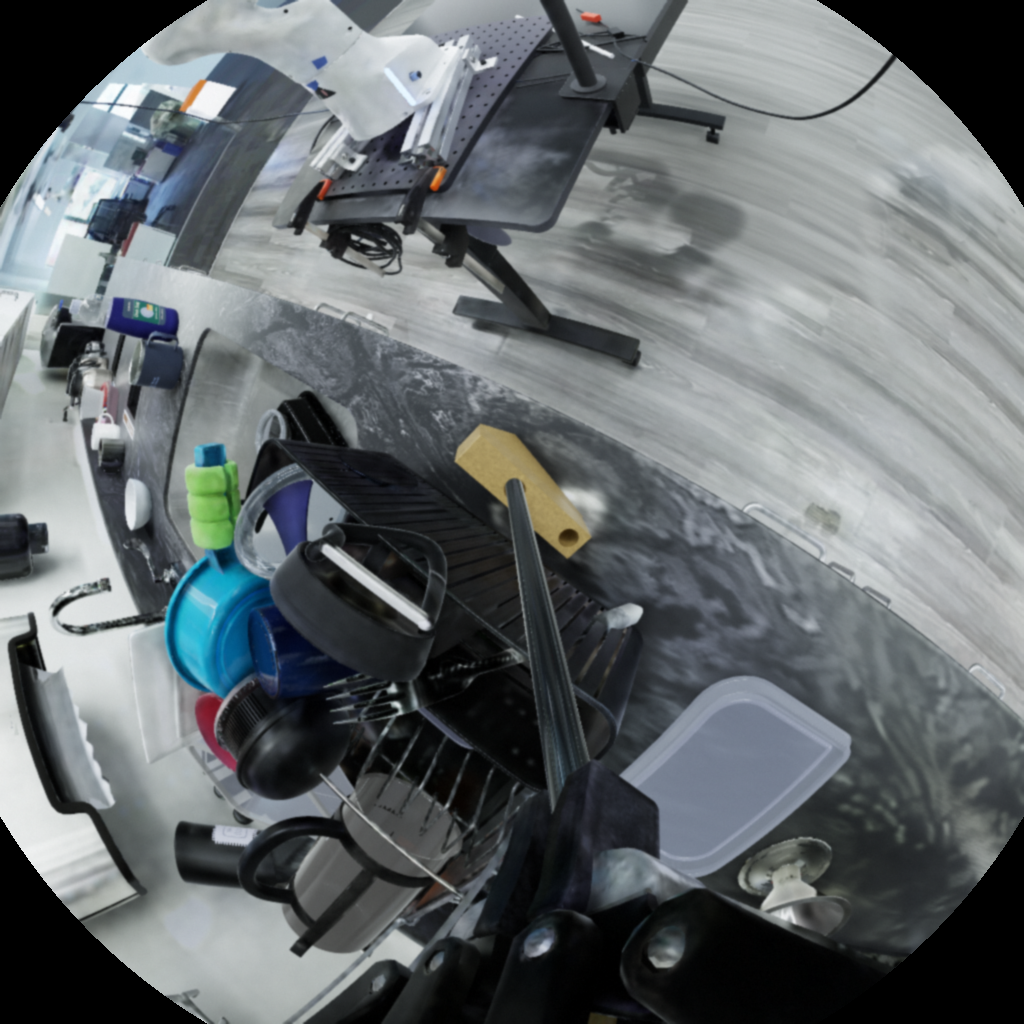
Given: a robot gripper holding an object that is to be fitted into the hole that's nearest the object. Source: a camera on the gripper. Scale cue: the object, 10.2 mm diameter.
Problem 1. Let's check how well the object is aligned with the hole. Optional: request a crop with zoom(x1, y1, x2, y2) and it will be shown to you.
zoom(480, 440, 580, 540)
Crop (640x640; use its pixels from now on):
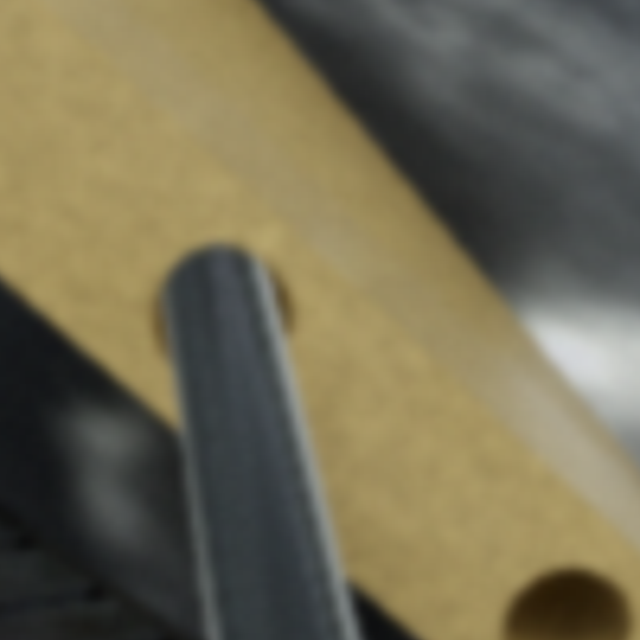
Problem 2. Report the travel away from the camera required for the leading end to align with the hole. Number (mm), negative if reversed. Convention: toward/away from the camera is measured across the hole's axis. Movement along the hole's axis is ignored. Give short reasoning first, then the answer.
Leading end at [217, 295], hole at [222, 319]
Gap along the axis ≈ 11.3 mm
Pushed straight in, it lands at [209, 254]
Its miss has a component of 66.3 px closer to the camera
Scale that way ≈ 9.57 px/mm
Offset = 66.3 / 9.57 = 6.9 mm
Answer: 6.9
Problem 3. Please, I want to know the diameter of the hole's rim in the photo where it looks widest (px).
143
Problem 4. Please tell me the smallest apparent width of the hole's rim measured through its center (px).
132
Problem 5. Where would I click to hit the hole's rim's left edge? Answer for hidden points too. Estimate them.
[152, 333]
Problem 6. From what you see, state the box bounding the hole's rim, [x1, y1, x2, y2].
[151, 253, 293, 385]
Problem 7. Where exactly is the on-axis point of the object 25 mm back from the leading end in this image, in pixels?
[237, 397]
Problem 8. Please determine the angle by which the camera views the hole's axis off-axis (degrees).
21
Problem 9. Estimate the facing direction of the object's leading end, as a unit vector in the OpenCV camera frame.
[-0.06, -0.40, 0.91]
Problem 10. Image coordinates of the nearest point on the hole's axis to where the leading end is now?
[231, 362]
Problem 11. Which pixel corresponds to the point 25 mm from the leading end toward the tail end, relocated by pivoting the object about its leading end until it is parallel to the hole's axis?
[237, 398]
